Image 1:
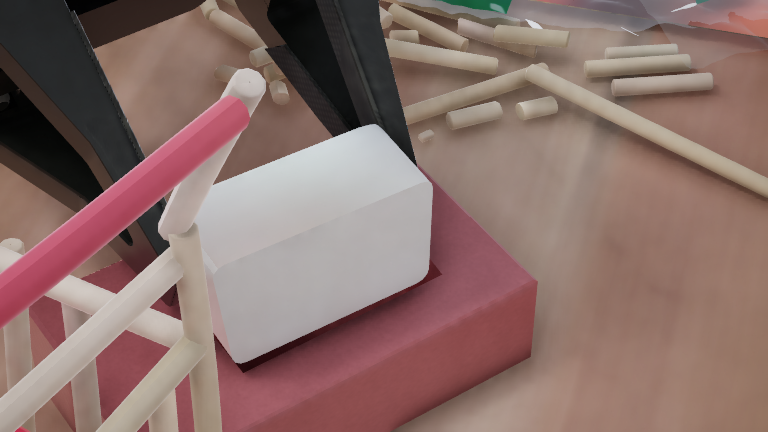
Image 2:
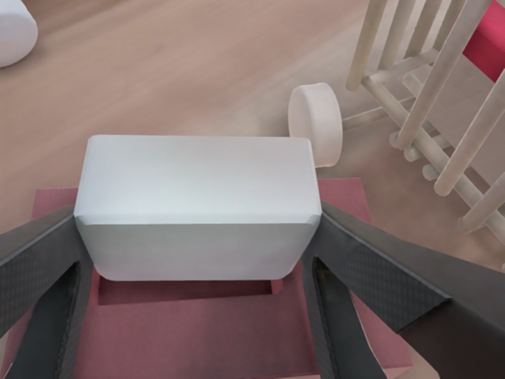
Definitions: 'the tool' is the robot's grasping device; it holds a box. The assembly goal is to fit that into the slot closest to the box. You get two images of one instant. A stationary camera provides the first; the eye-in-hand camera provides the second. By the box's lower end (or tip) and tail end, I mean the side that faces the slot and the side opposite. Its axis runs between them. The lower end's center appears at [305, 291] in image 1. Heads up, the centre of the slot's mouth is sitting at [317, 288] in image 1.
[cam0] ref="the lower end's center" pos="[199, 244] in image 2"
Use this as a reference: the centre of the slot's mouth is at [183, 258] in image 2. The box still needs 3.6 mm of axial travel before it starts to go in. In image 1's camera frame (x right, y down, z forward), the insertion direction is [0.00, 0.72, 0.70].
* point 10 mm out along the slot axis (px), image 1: [316, 257]
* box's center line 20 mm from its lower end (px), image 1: [303, 227]
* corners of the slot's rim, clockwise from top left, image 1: [187, 304], [385, 211], [444, 273], [243, 373]
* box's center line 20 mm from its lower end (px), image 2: [198, 204]
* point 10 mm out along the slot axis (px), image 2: [182, 241]
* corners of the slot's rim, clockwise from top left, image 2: [88, 224], [273, 216], [284, 293], [79, 306]
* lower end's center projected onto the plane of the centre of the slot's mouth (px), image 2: [200, 250]
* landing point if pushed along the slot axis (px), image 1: [305, 303]
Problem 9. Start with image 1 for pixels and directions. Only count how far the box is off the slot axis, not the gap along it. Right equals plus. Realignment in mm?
2.7 mm
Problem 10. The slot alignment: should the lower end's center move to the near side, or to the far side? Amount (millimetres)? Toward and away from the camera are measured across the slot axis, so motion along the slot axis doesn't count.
4.2 mm to the far side
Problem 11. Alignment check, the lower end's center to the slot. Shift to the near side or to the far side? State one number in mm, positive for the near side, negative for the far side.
-4.2
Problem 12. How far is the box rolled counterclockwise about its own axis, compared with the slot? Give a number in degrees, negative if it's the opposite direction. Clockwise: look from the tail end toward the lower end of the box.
-3
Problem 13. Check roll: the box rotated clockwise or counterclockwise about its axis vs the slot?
clockwise
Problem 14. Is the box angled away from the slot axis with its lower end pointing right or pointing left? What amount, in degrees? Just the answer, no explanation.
0°
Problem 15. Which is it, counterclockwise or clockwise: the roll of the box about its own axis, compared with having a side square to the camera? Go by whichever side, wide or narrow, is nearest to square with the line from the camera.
counterclockwise
